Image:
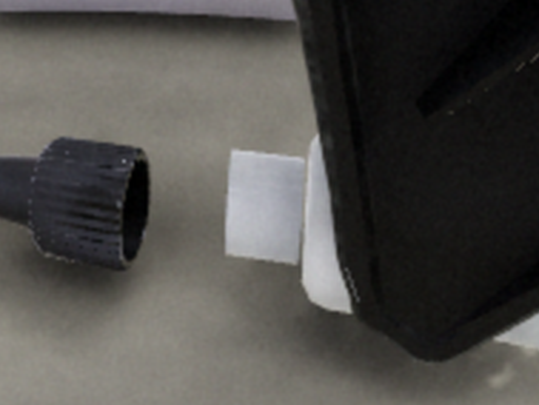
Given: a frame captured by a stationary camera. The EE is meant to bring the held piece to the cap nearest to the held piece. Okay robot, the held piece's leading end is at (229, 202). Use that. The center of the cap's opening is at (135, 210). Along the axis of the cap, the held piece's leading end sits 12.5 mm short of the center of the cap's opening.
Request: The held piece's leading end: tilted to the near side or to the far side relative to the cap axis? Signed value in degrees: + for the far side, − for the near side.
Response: -6
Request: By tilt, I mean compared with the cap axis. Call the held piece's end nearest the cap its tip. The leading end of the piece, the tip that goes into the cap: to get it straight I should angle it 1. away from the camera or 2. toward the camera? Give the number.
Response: 1
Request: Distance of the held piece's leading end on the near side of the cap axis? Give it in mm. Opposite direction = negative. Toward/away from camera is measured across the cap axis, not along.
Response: 7.0
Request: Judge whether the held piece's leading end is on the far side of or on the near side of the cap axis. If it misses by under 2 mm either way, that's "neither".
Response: Near side
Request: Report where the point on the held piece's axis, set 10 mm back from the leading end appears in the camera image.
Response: (316, 214)
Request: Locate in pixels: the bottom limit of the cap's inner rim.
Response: (128, 262)
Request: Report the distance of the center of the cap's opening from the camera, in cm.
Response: 13.9 cm
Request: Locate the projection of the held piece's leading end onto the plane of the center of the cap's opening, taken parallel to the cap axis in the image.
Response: (125, 182)
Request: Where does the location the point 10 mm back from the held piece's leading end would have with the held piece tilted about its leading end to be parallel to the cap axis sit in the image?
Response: (315, 221)
